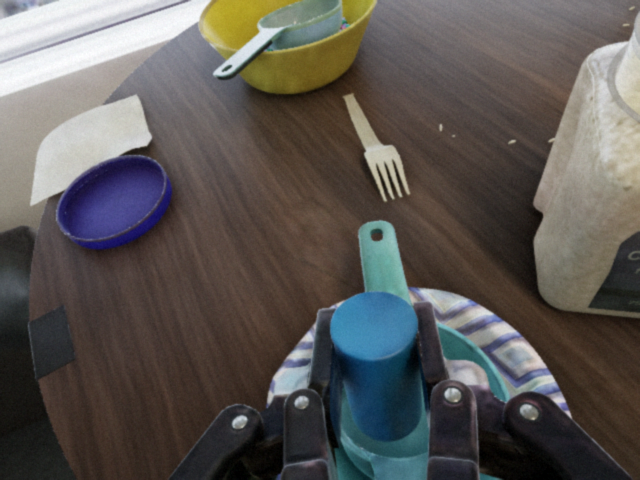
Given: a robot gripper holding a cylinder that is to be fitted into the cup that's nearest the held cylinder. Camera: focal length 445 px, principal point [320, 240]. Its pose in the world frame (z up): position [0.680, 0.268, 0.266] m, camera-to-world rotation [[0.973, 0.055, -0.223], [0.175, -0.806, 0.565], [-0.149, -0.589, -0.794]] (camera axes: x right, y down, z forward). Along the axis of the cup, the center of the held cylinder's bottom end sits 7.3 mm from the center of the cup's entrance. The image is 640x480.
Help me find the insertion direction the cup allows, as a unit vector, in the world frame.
[0.00, 0.00, -1.00]
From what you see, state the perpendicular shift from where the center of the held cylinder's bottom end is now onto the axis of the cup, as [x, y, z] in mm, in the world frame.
[8.9, 3.3, 0.0]
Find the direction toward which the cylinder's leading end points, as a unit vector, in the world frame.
[0.06, -0.21, -0.98]
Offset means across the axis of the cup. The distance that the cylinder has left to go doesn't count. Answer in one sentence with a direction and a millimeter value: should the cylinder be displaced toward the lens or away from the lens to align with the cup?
It should be displaced 2 mm away from the lens.
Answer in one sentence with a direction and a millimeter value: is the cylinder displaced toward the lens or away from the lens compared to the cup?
It is displaced 2 mm toward the lens.
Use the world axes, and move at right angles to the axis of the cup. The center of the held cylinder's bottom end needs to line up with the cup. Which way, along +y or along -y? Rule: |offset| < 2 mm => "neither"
+y
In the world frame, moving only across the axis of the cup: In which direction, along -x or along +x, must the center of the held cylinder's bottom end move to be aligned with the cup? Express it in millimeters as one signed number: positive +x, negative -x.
+9
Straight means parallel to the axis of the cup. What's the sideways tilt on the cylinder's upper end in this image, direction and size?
Left, 2.2°
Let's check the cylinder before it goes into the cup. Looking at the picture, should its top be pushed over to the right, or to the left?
Right
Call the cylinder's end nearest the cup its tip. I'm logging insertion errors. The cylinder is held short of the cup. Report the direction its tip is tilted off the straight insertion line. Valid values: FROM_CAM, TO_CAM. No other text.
TO_CAM
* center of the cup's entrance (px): [407, 407]
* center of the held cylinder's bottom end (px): [386, 407]
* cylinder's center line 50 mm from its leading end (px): [376, 338]
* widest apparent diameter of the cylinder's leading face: 71 px
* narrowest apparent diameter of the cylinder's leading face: 66 px
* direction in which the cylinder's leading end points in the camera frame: [0.17, 0.75, 0.64]
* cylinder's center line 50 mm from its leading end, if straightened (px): [381, 365]
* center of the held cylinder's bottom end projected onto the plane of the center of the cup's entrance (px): [386, 412]
